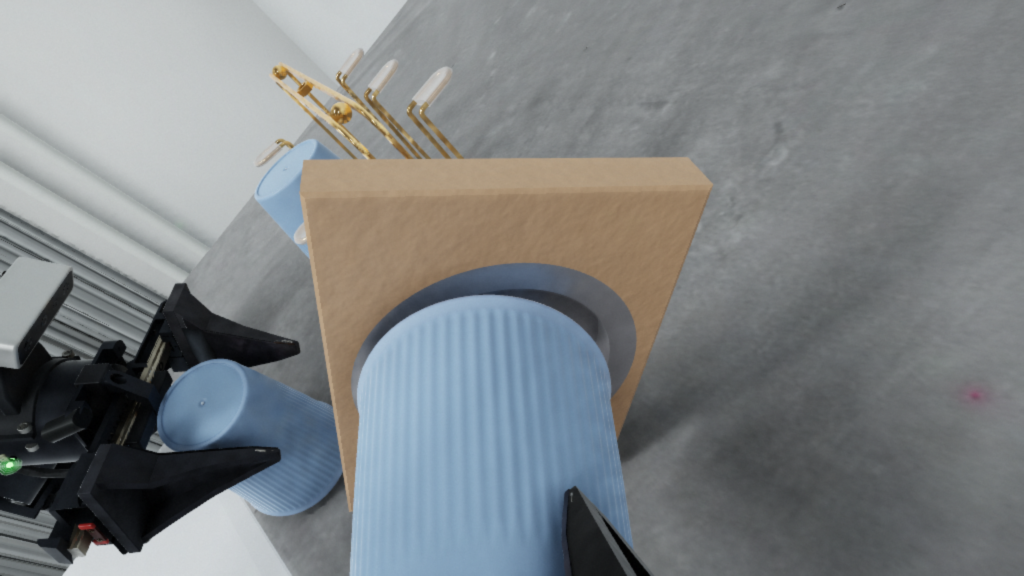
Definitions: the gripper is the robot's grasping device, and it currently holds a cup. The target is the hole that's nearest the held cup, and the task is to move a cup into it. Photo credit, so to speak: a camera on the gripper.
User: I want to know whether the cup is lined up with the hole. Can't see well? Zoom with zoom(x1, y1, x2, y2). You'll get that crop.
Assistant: zoom(220, 66, 730, 576)
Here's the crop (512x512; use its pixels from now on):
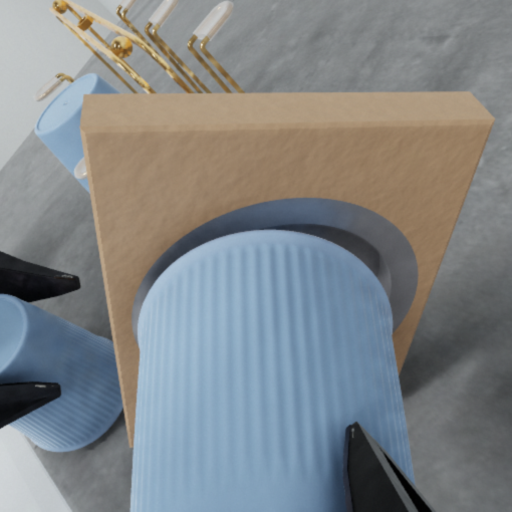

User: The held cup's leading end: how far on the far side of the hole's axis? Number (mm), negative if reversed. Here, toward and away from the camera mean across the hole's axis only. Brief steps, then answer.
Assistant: Leading end at (267, 335), hole at (281, 311)
Gap along the axis ≈ 19.9 mm
Pushed straight in, it lands at (257, 292)
Its miss has a component of 24.7 px nearer to the camera
Scale that way ≈ 1.77 px/mm
Offset = 24.7 / 1.77 = 14.0 mm
Answer: -14.0

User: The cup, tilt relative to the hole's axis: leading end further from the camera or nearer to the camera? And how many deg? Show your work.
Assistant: If it were straight, the cup would be seen about 53° from end-on
It's seen about 42° from end-on
Its tail end leans 53 - 42 = 11° nearer to the camera, so its leading end points further from the camera
Answer: 11 deg further

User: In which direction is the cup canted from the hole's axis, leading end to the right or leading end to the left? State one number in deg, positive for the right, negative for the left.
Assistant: 6
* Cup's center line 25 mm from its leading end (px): (269, 392)
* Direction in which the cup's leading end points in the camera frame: [-0.07, -0.51, 0.86]
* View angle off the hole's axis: 51 deg
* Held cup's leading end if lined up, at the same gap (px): (292, 354)
